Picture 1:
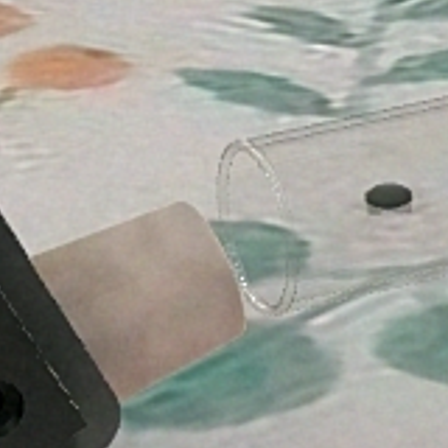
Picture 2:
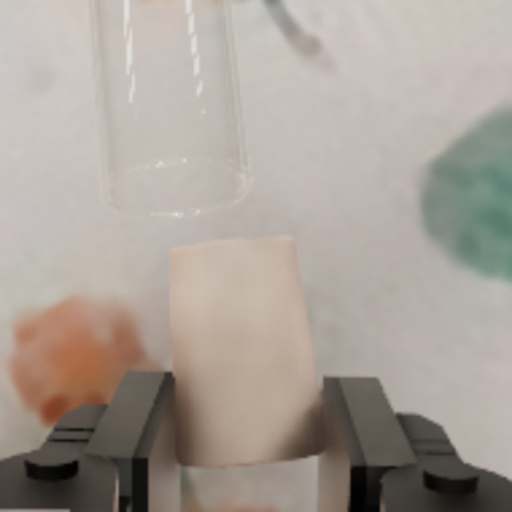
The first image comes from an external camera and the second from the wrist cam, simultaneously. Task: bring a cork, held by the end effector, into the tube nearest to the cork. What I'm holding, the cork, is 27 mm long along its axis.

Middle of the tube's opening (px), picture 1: [251, 229]
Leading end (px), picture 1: [213, 266]
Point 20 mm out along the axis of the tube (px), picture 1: [80, 267]
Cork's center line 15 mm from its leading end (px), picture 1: [88, 324]
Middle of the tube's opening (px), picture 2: [176, 193]
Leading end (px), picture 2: [231, 243]
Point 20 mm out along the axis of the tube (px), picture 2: [191, 346]
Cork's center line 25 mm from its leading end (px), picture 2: [250, 441]
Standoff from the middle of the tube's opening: 7 mm
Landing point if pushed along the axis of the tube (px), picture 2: [225, 189]
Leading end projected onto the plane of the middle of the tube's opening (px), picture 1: [275, 252]

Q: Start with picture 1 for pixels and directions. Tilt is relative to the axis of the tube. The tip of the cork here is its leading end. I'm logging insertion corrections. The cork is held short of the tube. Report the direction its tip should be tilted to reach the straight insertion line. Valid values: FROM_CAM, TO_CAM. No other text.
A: FROM_CAM

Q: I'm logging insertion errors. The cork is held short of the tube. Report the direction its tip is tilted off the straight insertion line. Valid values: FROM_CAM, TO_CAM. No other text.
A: TO_CAM

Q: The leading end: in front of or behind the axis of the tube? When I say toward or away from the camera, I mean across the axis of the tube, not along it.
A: In front

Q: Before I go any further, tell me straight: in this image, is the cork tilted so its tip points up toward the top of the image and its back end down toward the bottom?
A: Yes

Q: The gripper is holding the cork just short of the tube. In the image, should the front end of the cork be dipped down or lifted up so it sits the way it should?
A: down

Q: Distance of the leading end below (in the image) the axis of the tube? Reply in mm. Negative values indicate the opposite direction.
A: 3
